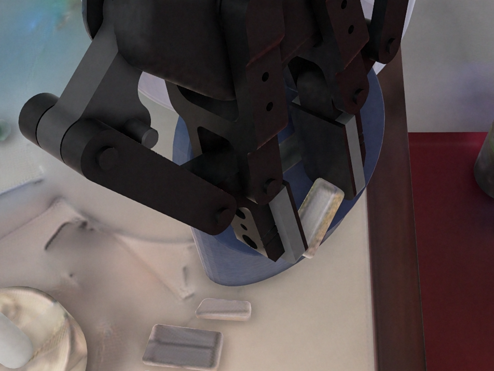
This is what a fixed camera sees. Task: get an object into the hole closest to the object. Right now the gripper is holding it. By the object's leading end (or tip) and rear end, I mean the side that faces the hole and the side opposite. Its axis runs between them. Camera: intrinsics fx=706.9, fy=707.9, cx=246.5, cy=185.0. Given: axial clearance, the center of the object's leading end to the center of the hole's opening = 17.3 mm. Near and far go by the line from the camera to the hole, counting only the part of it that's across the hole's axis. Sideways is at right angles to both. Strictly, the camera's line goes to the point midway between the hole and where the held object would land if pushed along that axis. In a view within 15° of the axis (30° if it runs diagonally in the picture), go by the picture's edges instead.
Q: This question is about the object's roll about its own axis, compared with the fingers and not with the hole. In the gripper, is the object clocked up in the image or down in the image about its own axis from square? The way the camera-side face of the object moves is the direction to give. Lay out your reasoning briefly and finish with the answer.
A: Across its leading end, its midline runs from (286, 242) to (317, 179)
Square in the fingers, that would run from (279, 234) to (324, 188)
So it's rolled about 27° down in the image
So: Down
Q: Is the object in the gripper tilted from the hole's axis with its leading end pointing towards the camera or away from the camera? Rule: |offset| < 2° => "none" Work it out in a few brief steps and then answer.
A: Leading end at (302, 210)
10 mm back along its center line: (322, 221)
If it were straight, that would be at (318, 222)
The difference has a component of 3.3 px away from the camera
At about 2.07 px/mm, that's 3.3 / 2.07 = 1.6 mm
Its rear end leans asin(1.6 / 10) = 9° that way, so its leading end points towards the camera
So: Towards
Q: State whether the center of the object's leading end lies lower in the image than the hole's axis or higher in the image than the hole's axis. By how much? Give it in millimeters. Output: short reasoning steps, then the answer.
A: Leading end at (302, 210), hole at (294, 149)
Gap along the axis ≈ 17.3 mm
Pushed straight in, it lands at (275, 193)
Its miss has a component of 47.1 px down in the image
Scale that way ≈ 2.7 px/mm
Offset = 47.1 / 2.7 = 17.4 mm
So: Lower, 17.4 mm
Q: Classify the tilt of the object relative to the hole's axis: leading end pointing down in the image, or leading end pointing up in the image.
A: Down
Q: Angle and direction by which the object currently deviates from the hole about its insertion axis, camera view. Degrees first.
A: 28° counterclockwise
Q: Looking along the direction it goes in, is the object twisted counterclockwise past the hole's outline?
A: Yes.
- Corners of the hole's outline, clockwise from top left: (256, 162), (321, 114), (330, 136), (266, 184)
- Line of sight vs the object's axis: 53°
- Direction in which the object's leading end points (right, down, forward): [-0.67, -0.32, 0.67]
